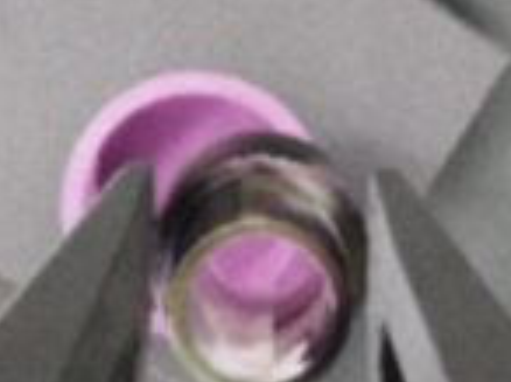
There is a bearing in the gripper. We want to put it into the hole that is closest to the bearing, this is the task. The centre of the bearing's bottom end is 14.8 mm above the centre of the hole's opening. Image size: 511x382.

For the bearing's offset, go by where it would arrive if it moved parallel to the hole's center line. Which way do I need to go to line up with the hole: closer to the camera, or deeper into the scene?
Deeper into the scene.

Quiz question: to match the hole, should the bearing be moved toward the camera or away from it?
Away from it

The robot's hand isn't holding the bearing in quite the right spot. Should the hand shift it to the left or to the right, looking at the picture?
It should shift it to the left.
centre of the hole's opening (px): (194, 204)
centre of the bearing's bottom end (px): (260, 232)
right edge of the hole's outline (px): (305, 209)
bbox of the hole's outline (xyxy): [82, 93, 305, 316]
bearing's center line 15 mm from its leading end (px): (259, 291)
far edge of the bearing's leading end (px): (255, 337)
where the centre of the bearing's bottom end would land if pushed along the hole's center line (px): (258, 191)
